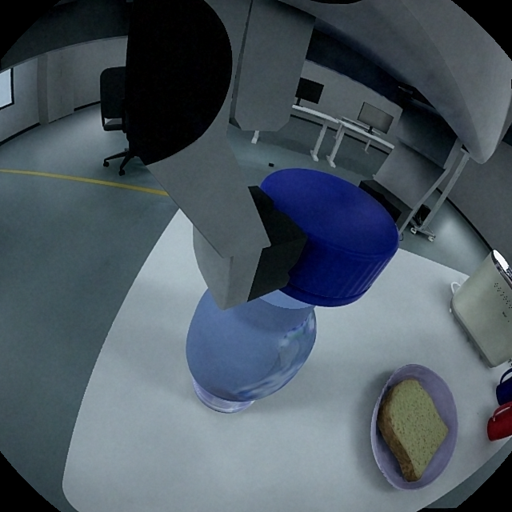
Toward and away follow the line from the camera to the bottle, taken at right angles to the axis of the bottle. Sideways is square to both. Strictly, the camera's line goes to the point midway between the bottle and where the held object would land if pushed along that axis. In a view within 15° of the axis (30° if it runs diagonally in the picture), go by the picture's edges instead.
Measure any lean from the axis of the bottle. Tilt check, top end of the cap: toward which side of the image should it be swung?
Right
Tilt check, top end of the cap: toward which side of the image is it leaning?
Left
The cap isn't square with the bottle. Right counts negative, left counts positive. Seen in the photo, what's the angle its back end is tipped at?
2°
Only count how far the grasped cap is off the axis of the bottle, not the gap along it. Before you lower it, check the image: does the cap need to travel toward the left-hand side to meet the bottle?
Yes
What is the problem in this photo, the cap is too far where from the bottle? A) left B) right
B
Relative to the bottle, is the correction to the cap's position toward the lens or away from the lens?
Away from the lens
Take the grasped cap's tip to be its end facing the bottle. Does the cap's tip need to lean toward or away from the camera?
It needs to lean toward the camera.
